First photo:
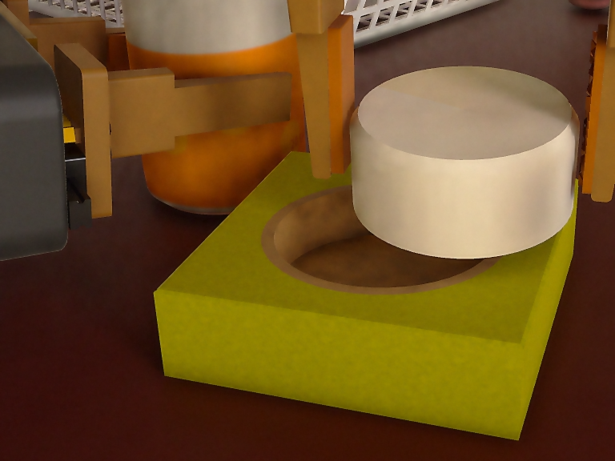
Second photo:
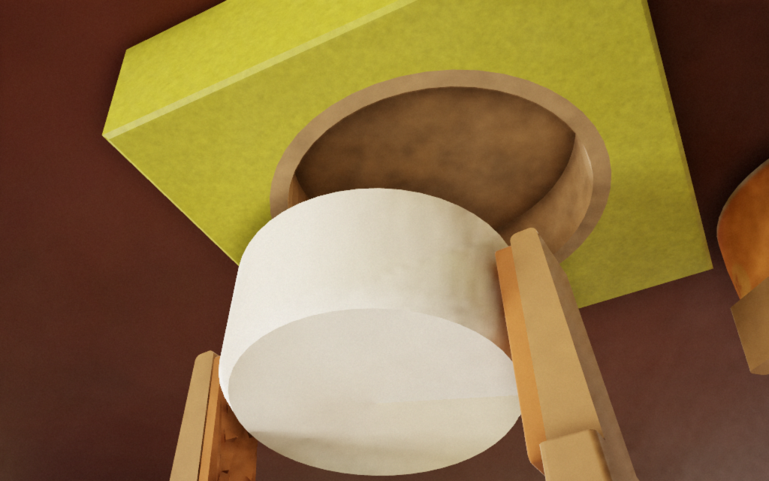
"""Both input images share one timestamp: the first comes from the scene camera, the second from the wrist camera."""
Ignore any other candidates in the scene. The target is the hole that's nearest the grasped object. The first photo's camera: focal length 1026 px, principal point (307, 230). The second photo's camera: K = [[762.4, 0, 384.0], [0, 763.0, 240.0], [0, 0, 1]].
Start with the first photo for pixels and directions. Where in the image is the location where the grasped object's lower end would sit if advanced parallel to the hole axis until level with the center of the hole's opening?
(460, 224)

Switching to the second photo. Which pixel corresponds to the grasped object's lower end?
(378, 294)

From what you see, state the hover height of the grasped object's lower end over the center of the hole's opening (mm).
7

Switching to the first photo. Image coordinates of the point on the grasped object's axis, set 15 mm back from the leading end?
(462, 141)

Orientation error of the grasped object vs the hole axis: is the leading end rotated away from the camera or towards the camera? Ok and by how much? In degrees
6° away

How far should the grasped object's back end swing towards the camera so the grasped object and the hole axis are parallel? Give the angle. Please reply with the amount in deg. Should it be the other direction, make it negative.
-6

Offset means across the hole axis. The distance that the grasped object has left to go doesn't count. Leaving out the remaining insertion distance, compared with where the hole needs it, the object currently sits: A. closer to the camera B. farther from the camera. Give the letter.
B

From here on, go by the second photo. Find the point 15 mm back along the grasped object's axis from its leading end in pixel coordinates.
(377, 361)

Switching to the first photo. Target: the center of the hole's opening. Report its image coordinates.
(384, 232)

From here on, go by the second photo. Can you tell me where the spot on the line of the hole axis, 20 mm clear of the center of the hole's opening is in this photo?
(452, 301)

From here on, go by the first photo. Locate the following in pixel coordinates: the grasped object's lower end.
(461, 197)

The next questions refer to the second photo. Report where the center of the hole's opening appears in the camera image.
(440, 208)

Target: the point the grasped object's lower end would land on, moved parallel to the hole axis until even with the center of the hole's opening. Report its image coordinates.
(377, 264)

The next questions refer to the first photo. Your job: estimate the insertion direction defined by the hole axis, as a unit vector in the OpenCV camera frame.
[0.05, 0.89, 0.45]

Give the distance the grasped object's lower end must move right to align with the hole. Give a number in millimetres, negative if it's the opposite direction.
-18

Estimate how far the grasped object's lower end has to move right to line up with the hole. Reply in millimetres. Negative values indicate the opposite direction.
-18

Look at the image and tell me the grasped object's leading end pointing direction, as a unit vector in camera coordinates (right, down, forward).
[0.06, 0.84, 0.53]
